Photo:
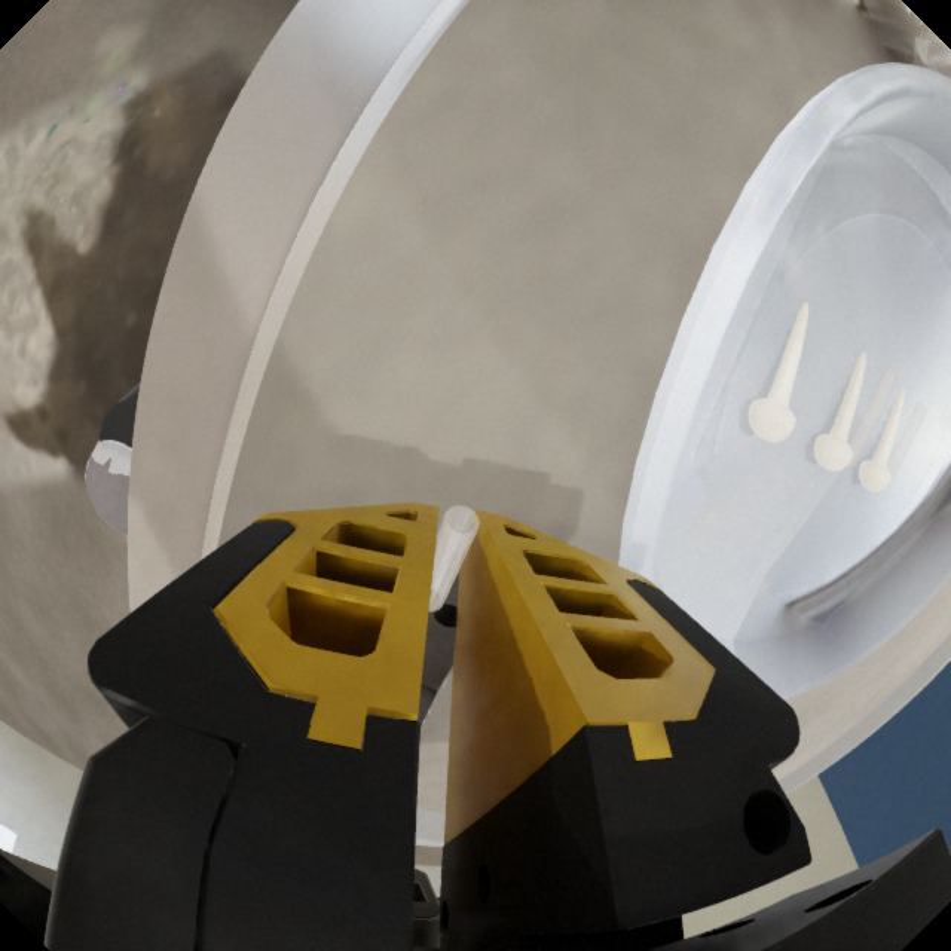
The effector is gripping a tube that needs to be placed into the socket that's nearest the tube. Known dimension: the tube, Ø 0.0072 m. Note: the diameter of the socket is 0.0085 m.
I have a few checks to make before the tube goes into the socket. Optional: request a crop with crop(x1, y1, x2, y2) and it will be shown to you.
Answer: crop(380, 500, 540, 660)
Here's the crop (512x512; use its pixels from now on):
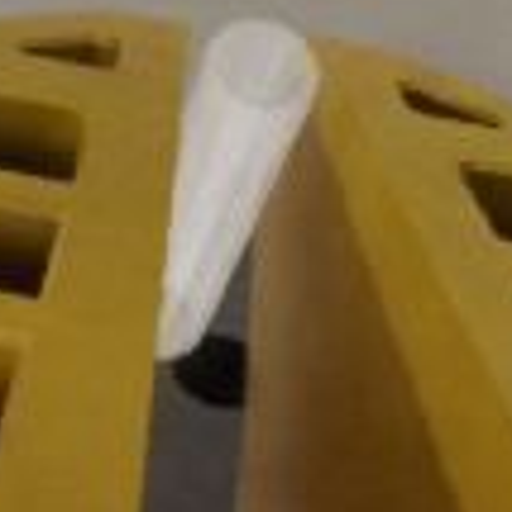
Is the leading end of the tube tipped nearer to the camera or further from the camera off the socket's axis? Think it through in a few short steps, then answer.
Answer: If it were straight, the tube would be seen about 45° from end-on
It's seen about 22° from end-on
Its back end leans 45 - 22 = 23° nearer to the camera, so its leading end points further from the camera
=> further
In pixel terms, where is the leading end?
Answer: (161, 318)
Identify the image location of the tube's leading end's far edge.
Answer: (176, 282)
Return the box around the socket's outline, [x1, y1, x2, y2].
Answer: [171, 334, 267, 408]
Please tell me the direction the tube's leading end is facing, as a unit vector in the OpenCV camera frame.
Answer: [-0.23, 0.59, 0.77]
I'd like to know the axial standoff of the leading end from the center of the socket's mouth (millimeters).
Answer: 4.0
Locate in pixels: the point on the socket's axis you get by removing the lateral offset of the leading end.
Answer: (232, 340)
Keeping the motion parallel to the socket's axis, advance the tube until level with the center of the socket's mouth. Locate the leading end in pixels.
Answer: (150, 349)
